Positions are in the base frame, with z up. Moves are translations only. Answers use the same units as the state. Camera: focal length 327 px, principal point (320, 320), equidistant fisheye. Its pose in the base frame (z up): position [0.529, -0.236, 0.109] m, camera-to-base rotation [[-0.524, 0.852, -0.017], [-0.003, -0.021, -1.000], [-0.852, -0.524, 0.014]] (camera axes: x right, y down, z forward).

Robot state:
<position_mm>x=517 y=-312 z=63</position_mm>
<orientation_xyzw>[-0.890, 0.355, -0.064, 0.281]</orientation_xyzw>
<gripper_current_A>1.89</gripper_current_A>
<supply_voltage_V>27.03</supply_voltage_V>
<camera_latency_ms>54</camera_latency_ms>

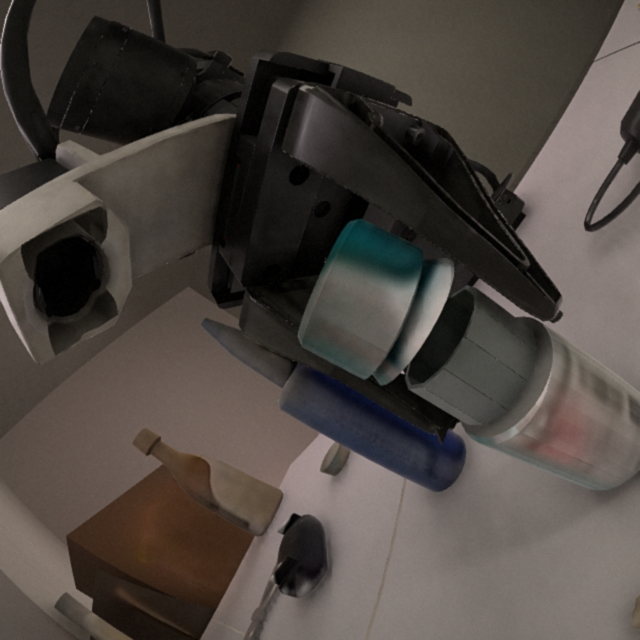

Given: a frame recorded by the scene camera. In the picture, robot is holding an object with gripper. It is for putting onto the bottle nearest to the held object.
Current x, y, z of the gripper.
x=517 y=-312 z=63

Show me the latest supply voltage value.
27.03 V
